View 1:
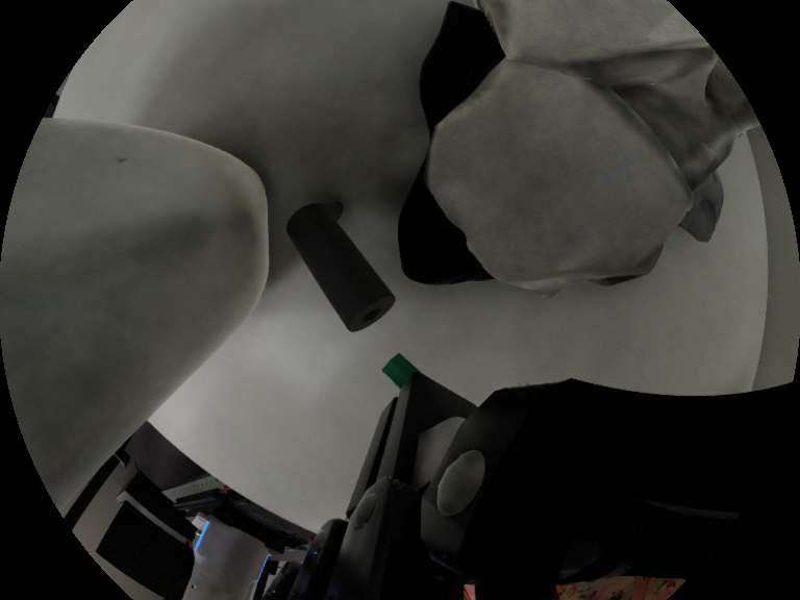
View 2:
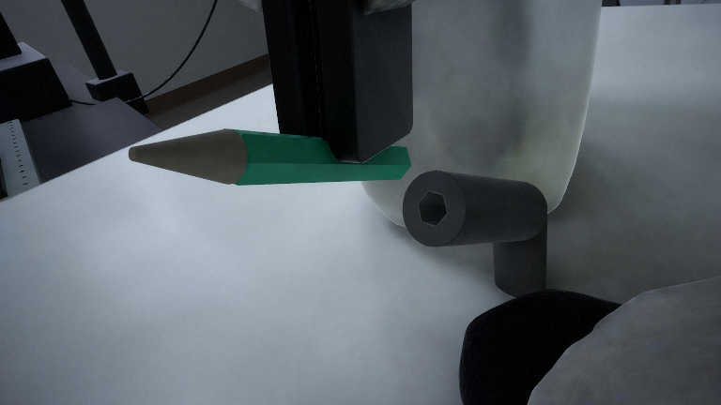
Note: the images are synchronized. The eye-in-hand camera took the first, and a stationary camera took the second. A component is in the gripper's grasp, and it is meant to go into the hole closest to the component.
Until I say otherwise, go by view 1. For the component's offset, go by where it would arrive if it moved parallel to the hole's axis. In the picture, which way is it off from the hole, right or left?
left
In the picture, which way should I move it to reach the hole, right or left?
right
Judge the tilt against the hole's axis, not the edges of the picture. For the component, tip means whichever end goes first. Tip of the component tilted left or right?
Left
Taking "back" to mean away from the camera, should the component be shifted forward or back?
back
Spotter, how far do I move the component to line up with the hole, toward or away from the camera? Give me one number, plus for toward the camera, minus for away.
-10 mm
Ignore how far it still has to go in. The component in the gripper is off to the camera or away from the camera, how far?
To the camera, 10 mm.
